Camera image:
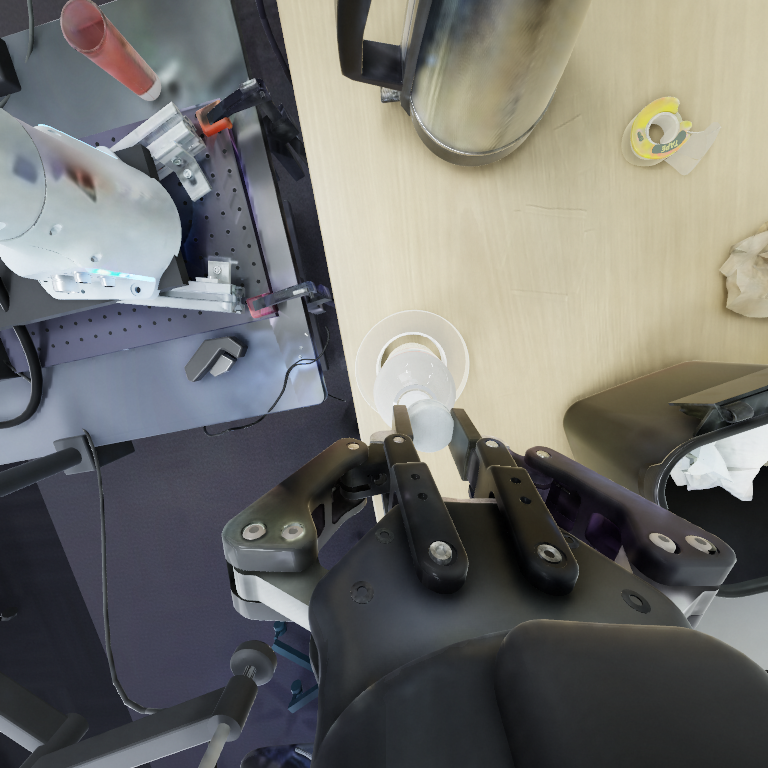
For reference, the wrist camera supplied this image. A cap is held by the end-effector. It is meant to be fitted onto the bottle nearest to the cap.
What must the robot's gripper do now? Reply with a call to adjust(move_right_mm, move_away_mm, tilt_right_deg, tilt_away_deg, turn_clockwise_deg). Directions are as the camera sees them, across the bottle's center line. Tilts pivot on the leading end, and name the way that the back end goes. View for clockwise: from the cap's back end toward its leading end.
adjust(-5.2, -3.3, -4, -5, 0)
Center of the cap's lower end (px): (426, 422)
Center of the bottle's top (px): (416, 411)
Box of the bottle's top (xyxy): [398, 393, 434, 429]
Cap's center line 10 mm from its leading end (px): (429, 429)
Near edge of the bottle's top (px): (413, 393)
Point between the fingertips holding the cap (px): (426, 422)
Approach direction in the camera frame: [0.08, -0.19, 0.98]
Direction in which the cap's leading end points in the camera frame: [-0.01, -0.27, 0.96]
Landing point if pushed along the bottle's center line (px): (425, 415)
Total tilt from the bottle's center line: 7°
